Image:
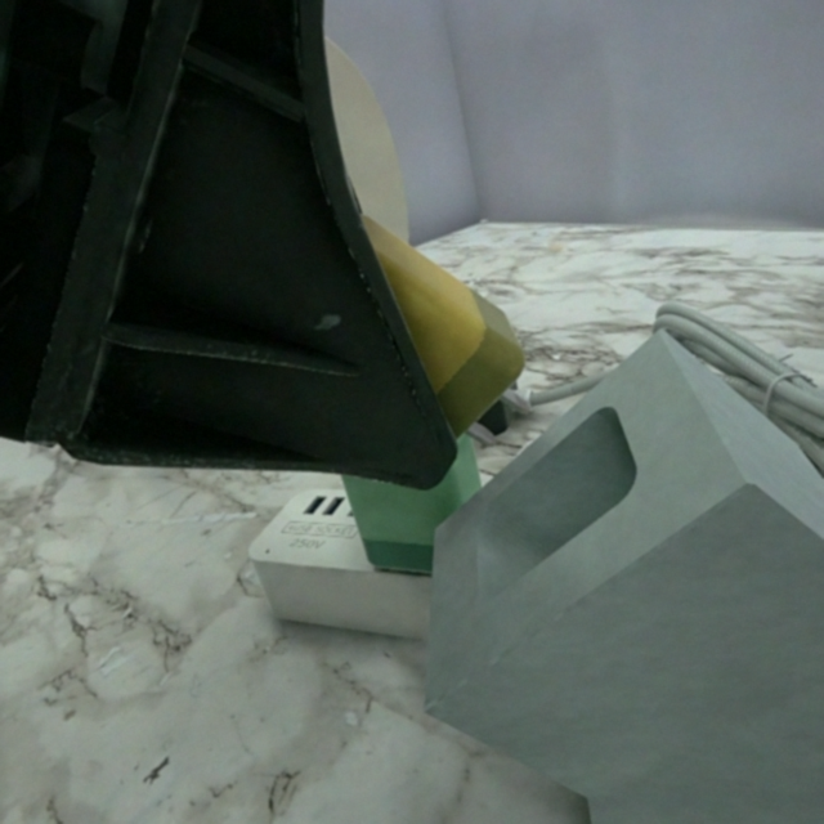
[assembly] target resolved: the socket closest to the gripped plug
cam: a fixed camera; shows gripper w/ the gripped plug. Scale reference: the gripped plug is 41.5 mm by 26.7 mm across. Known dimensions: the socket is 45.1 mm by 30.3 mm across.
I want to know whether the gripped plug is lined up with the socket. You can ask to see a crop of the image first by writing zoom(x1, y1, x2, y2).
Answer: zoom(344, 260, 824, 740)
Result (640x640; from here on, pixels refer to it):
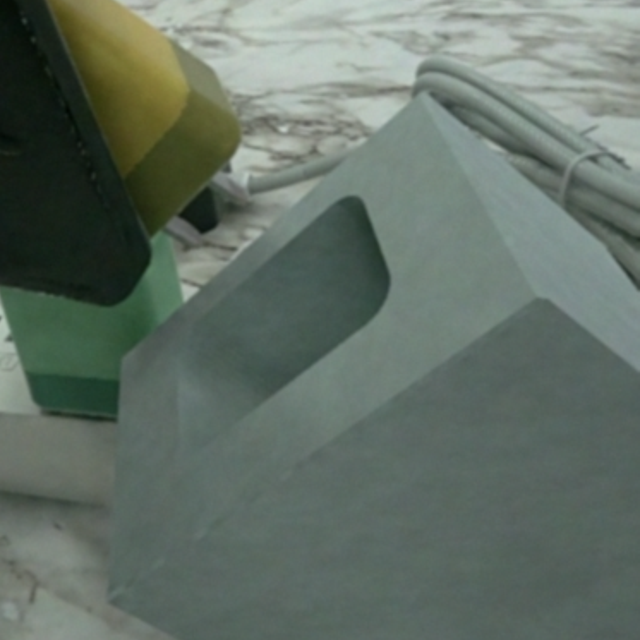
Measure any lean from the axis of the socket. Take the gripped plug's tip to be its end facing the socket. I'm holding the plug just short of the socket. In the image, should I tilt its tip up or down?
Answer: Down
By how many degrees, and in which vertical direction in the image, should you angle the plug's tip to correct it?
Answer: 5° down
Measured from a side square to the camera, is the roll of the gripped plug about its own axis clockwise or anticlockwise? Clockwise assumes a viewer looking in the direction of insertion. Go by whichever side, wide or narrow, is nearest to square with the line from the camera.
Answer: Clockwise
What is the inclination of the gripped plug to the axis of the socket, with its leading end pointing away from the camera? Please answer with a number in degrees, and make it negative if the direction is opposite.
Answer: +11
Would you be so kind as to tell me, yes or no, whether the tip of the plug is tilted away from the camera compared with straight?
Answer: Yes
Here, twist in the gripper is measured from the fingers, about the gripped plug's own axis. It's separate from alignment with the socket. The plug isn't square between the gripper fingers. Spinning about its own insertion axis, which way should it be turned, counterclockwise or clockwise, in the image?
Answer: counterclockwise
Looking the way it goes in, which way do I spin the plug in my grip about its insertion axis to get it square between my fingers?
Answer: Counterclockwise
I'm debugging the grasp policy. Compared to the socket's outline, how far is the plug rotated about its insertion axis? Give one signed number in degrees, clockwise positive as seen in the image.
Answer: -3°
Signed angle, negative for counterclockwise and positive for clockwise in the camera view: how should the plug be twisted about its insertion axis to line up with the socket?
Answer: 3°
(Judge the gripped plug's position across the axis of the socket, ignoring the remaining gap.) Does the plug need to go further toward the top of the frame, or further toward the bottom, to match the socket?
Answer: Further toward the bottom
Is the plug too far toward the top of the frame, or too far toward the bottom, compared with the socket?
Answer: Too far toward the top
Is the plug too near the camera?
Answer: No
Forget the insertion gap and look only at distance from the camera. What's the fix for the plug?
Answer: Move it toward the camera.
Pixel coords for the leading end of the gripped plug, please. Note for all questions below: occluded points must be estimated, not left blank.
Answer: x=221, y=219
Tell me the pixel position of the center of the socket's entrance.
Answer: x=269, y=322
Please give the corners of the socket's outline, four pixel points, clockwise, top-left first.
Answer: x=176, y=338, x=356, y=182, x=399, y=299, x=179, y=466
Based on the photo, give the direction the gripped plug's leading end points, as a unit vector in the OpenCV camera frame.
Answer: [0.78, 0.43, 0.45]
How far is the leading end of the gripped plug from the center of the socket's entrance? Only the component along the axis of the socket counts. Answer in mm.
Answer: 4.9 mm
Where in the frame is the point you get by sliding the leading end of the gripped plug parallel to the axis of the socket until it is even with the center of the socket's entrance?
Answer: x=240, y=233
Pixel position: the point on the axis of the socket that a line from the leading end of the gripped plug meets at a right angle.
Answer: x=246, y=306
